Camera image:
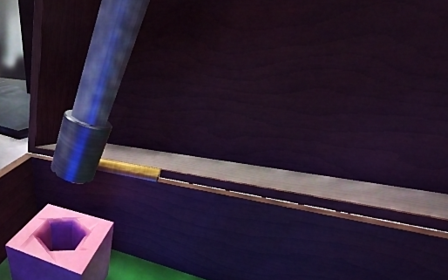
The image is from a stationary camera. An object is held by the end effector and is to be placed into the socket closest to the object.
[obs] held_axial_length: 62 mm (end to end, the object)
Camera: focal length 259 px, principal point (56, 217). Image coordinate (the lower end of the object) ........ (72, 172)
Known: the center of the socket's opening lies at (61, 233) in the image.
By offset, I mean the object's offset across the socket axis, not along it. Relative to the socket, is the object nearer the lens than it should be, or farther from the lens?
Nearer
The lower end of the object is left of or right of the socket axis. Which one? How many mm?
right, 3.3 mm
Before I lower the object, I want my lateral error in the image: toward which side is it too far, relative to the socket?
The right.
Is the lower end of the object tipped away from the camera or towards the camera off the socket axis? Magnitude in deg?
away, 1.4 deg
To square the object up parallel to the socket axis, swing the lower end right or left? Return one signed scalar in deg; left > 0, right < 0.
-15.8
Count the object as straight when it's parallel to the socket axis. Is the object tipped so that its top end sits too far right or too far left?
right
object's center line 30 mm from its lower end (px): (114, 34)
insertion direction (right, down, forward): [0.04, 0.81, 0.59]
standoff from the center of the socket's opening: 22.7 mm
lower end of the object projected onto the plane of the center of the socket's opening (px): (72, 239)
